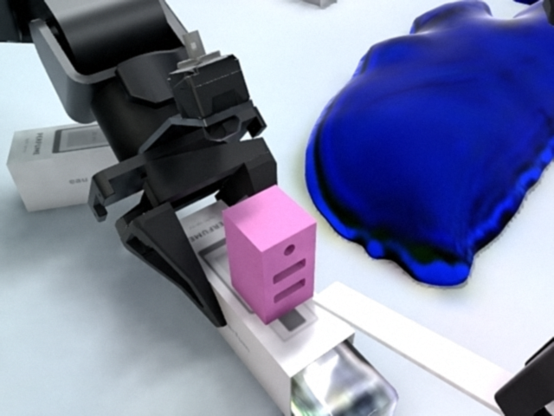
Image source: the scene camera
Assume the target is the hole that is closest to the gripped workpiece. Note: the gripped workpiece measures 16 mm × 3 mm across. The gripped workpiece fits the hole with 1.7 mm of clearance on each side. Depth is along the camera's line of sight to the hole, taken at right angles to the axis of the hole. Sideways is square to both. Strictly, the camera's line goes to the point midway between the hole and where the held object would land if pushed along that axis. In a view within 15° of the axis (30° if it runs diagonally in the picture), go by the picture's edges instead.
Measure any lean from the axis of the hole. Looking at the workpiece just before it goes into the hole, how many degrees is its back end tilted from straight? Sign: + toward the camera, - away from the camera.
+14.1°

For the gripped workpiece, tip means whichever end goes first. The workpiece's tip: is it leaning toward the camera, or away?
away

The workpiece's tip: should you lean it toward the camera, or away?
toward

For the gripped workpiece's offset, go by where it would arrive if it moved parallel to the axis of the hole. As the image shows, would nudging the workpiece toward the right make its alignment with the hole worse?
Yes

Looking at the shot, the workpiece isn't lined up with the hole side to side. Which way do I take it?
Left

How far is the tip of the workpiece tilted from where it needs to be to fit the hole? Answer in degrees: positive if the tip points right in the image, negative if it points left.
-12.1°

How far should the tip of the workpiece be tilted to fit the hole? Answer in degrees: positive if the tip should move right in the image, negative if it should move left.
+12.1°
